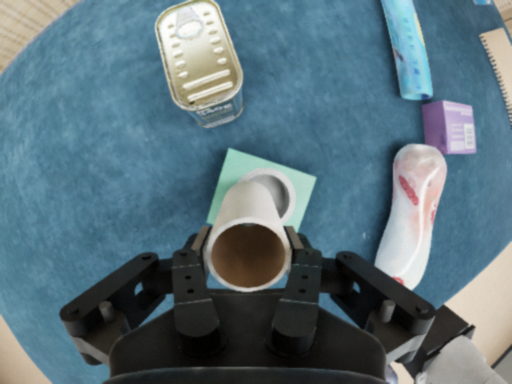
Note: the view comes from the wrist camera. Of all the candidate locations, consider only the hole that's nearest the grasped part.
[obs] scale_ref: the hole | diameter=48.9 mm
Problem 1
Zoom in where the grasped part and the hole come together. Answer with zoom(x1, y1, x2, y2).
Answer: zoom(190, 130, 350, 290)
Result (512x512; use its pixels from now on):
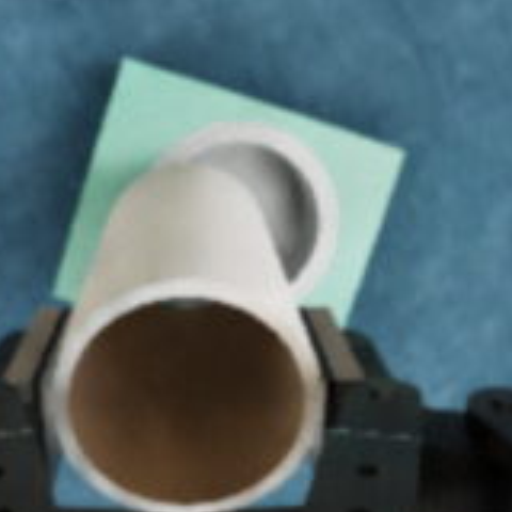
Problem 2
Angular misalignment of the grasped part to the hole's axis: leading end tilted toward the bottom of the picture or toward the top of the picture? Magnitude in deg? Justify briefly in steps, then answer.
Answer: Leading end at [185, 242]
50 mm back along its center line: [185, 307]
If it were straight, that would be at [191, 288]
The difference has a component of 19.4 px toward the bottom of the picture
At about 4.32 px/mm, that's 19.4 / 4.32 = 4.5 mm
Its rear end leans asin(4.5 / 50) = 5° that way, so its leading end points toward the top of the picture
Answer: up, 5°
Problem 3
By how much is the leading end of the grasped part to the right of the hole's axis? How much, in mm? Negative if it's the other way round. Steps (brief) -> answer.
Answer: Leading end at [185, 242], hole at [238, 224]
Gap along the axis ≈ 6.2 mm
Pushed straight in, it lands at [185, 238]
Its miss has a component of 53.0 px to the left
Scale that way ≈ 3.4 px/mm
Offset = 53.0 / 3.4 = 15.6 mm
Answer: -15.6
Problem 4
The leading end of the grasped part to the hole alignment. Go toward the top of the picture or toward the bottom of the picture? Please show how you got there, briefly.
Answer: Leading end at [185, 242], hole at [238, 224]
Gap along the axis ≈ 6.2 mm
Pushed straight in, it lands at [185, 238]
Its miss has a component of 13.5 px toward the bottom of the picture
Scale that way ≈ 3.35 px/mm
Offset = 13.5 / 3.35 = 4.0 mm
Answer: up
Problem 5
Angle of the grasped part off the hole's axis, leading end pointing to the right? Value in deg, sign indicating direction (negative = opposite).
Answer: +1
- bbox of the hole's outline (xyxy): [155, 141, 318, 304]
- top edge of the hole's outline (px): [238, 141]
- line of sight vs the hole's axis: 11°
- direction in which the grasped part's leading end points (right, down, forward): [-0.03, -0.23, 0.97]
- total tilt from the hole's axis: 5°
